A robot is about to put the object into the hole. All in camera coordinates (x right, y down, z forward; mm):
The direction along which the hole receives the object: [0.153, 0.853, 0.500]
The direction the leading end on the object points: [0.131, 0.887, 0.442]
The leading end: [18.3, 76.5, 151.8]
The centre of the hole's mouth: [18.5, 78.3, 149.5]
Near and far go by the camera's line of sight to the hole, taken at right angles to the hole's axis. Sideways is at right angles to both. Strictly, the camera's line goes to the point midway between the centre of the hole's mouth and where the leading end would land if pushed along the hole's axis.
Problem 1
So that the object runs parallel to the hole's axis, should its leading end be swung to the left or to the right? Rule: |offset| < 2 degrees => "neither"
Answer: neither
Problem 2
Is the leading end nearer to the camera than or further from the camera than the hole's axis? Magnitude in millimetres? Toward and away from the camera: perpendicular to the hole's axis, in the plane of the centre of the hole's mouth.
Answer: Further, 2.9 mm
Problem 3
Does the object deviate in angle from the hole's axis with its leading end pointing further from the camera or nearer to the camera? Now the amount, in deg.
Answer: Nearer, 4 degrees
